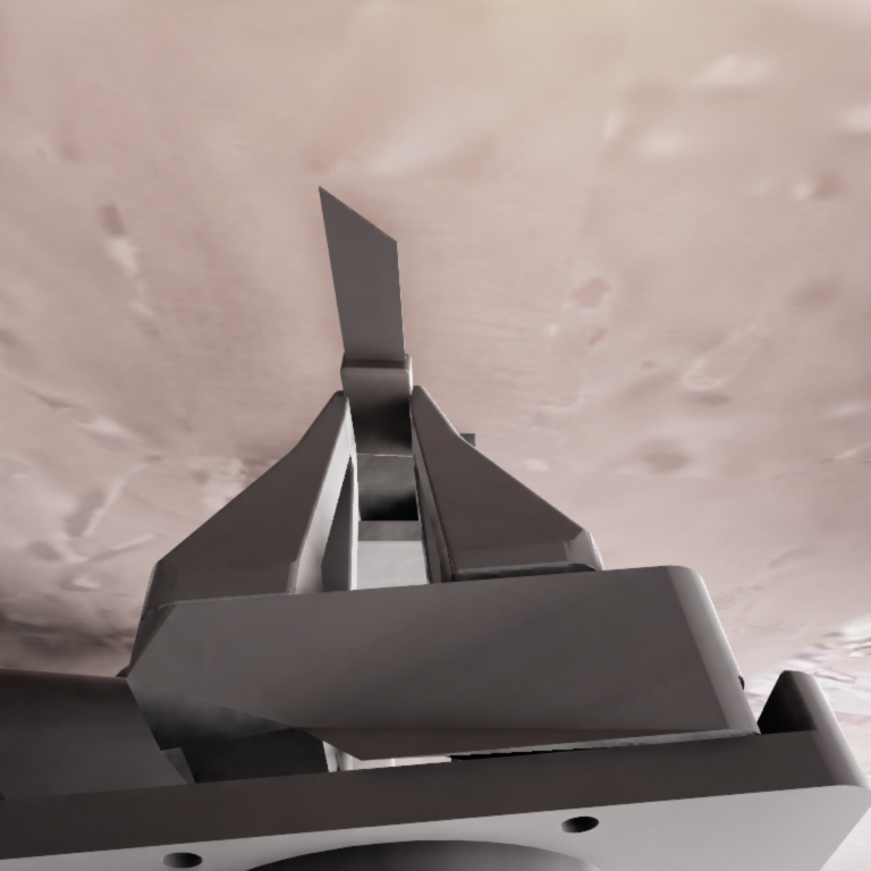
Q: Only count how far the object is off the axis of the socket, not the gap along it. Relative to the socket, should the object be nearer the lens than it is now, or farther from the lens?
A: Nearer
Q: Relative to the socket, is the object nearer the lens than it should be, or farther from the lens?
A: Farther
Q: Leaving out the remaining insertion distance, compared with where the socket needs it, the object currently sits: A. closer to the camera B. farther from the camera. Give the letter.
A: B
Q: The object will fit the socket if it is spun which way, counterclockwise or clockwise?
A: counterclockwise
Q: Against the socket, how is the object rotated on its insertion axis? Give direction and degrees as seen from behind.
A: Clockwise 2°
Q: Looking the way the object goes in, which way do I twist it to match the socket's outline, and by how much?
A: Counterclockwise, 2°
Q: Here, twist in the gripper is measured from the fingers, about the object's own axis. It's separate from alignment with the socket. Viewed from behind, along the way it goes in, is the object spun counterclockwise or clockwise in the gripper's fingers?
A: clockwise
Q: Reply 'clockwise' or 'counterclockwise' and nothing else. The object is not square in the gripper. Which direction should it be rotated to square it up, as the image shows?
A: counterclockwise
